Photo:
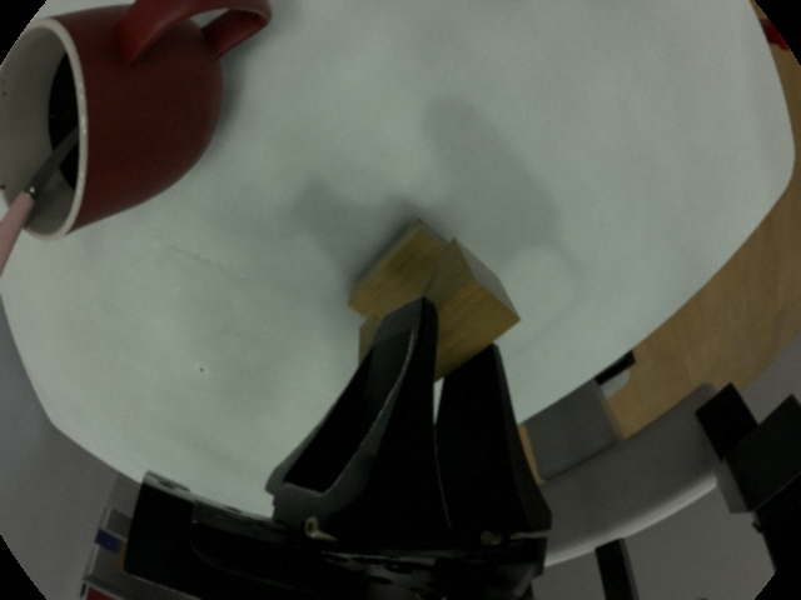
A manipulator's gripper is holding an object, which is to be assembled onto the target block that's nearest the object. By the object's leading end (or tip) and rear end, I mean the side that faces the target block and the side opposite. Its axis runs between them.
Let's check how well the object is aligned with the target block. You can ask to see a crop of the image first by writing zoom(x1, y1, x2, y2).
zoom(270, 120, 560, 410)
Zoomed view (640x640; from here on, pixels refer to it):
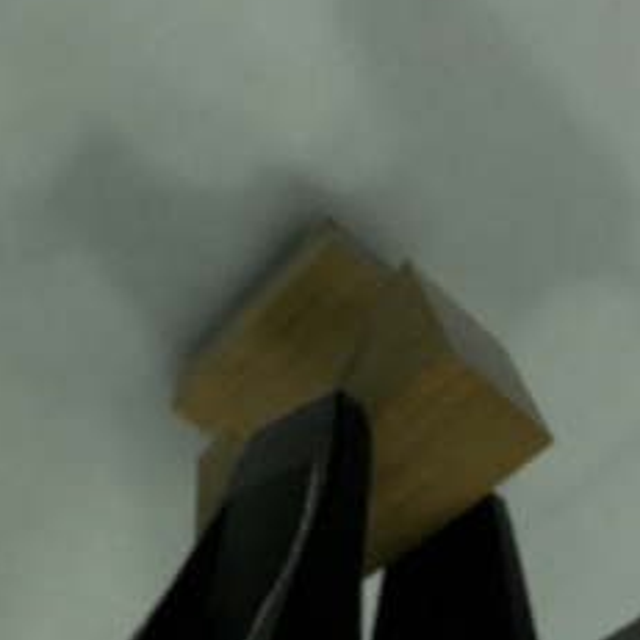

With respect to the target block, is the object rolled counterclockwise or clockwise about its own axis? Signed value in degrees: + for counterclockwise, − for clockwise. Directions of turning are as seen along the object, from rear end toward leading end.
-1

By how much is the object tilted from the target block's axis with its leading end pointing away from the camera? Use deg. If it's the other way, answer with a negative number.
-2

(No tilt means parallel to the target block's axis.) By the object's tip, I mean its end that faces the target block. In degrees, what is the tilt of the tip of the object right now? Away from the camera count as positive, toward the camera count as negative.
-2°

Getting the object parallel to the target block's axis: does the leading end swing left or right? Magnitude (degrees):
4° right

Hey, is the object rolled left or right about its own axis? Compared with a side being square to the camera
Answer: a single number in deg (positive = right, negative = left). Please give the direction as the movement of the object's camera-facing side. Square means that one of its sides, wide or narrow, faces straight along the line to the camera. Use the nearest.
-35

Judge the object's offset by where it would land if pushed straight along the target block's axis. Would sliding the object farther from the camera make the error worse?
No

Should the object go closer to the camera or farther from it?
Farther
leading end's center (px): [347, 404]
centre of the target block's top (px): [291, 364]
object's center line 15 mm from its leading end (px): [359, 456]
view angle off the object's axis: 40°
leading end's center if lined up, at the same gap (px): [293, 433]
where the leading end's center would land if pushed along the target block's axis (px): [338, 338]
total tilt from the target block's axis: 4°
